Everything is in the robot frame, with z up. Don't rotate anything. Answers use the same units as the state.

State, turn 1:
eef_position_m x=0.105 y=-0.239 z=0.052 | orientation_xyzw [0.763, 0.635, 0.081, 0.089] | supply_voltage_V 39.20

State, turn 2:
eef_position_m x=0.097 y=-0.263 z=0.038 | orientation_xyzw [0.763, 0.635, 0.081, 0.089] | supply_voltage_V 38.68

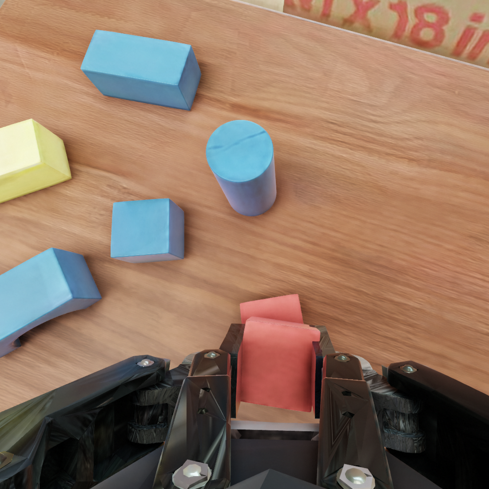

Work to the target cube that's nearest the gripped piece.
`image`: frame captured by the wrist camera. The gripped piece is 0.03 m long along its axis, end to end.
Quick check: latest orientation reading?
[0.763, 0.635, 0.081, 0.089]

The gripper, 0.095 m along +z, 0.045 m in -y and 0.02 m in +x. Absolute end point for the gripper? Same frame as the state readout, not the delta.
x=0.117 y=-0.308 z=0.133

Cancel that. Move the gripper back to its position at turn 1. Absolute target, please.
x=0.105 y=-0.239 z=0.052
